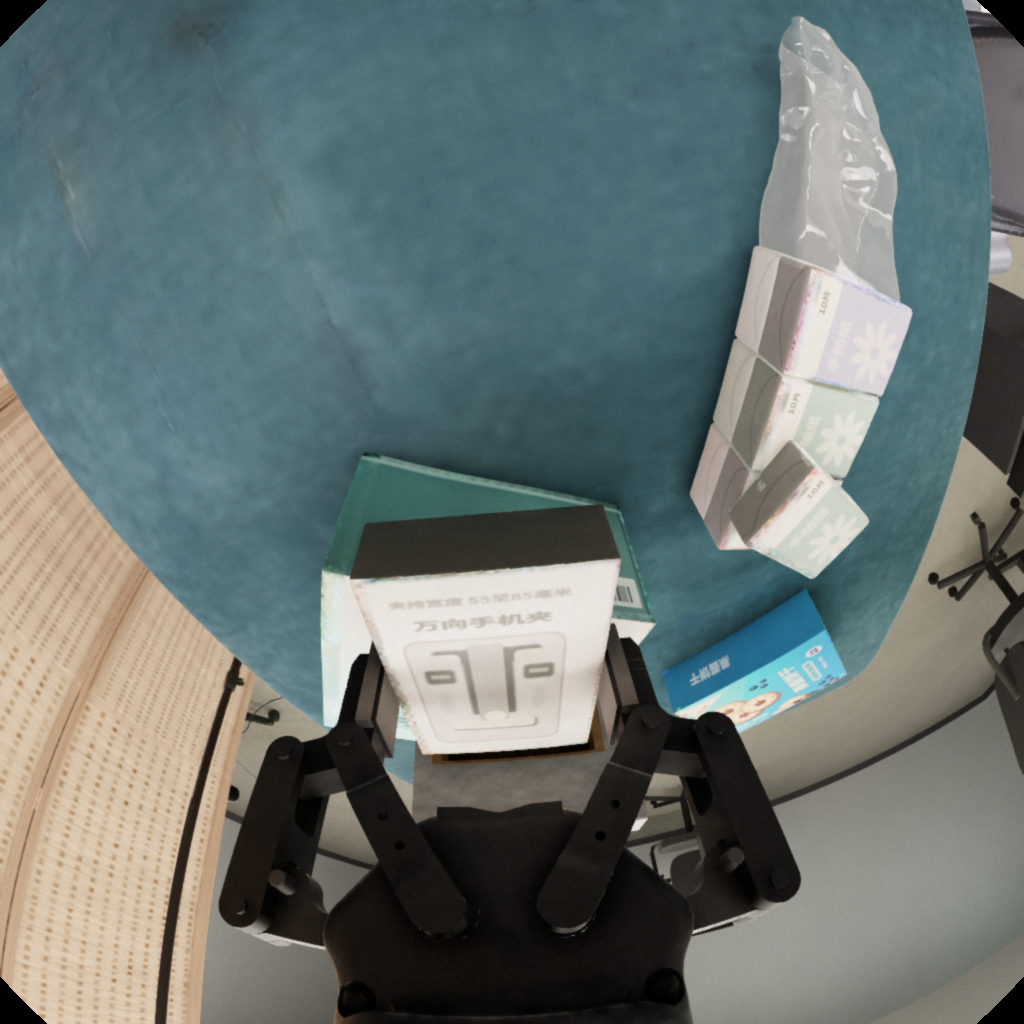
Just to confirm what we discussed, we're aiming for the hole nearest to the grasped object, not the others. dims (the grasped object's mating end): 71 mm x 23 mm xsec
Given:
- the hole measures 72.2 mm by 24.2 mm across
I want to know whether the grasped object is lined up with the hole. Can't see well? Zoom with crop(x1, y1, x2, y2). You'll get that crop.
crop(250, 410, 630, 790)
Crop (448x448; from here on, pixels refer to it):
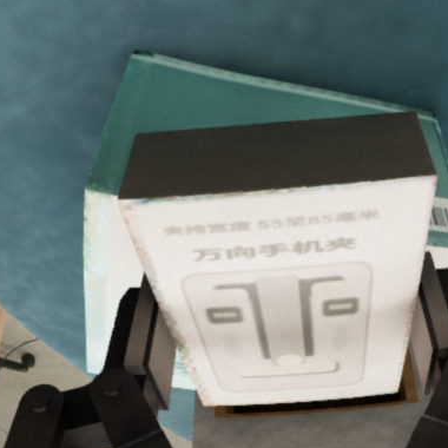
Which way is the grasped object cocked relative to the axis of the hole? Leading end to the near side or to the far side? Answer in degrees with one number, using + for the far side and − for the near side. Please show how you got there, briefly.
If it were straight, the grasped object would be seen about 25° from end-on
It's seen about 26° from end-on
Its rear end leans 26 - 25 = 1° to the far side, so its leading end points to the near side
=> -1
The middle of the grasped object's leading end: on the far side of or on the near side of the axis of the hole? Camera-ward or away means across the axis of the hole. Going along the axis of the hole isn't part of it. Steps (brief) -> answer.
Leading end at (298, 374), hole at (314, 382)
Gap along the axis ≈ 21.3 mm
Pushed straight in, it lands at (302, 396)
Its miss has a component of 11.5 px to the near side
Scale that way ≈ 2.2 px/mm
Offset = 11.5 / 2.2 = 5.2 mm
=> near side
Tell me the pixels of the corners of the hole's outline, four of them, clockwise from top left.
(226, 361), (398, 348), (406, 400), (225, 413)
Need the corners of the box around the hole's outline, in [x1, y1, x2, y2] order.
[225, 348, 406, 413]
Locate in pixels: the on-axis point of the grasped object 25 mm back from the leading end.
(292, 343)
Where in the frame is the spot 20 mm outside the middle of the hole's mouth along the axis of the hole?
(311, 361)
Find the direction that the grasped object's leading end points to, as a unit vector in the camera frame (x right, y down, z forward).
[0.06, 0.78, 0.62]
